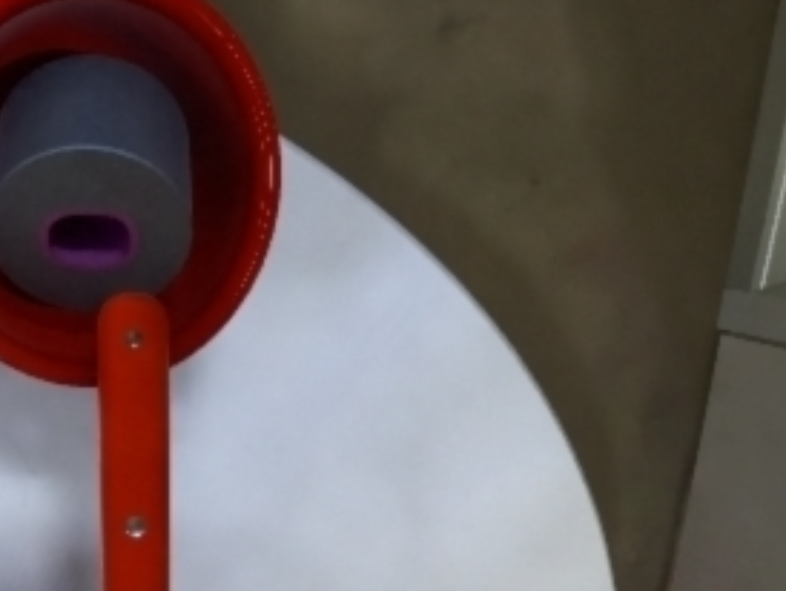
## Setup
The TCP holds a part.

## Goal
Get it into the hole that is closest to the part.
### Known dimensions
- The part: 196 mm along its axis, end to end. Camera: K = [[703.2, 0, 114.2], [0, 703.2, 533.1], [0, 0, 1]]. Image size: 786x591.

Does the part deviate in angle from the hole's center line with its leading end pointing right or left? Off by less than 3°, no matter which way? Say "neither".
neither
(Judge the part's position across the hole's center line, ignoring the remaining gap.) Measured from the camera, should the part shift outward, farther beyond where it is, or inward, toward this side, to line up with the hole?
Inward
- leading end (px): (132, 299)
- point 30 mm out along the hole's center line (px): (86, 334)
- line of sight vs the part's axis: 47°
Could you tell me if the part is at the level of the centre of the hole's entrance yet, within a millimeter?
no
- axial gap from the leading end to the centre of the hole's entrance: 12 mm
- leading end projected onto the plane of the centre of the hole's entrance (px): (132, 264)
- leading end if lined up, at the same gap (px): (88, 276)
